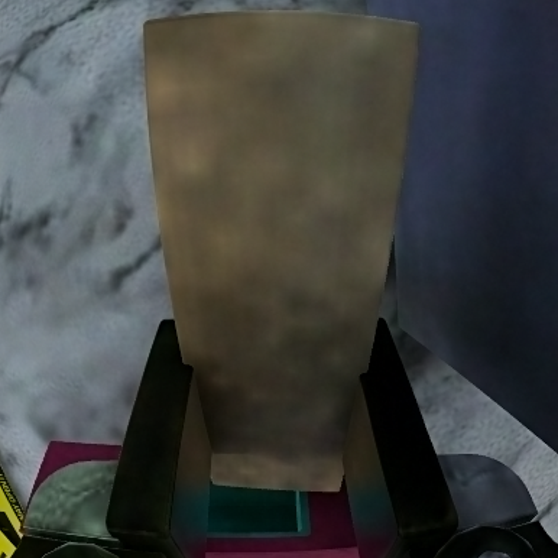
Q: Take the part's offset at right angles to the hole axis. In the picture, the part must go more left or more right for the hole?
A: More left
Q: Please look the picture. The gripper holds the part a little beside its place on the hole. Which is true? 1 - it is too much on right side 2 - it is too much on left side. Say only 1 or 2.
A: 1
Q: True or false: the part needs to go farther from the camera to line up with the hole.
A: False
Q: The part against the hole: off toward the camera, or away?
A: away
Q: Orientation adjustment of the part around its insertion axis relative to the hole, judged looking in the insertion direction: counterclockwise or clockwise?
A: counterclockwise
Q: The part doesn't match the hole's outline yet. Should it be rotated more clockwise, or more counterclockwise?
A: It should be rotated more counterclockwise.
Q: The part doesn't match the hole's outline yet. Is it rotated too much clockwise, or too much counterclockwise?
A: It's rotated too much clockwise.
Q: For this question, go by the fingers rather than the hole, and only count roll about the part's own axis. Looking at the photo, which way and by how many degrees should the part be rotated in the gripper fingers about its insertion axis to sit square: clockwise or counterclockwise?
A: counterclockwise, 6°
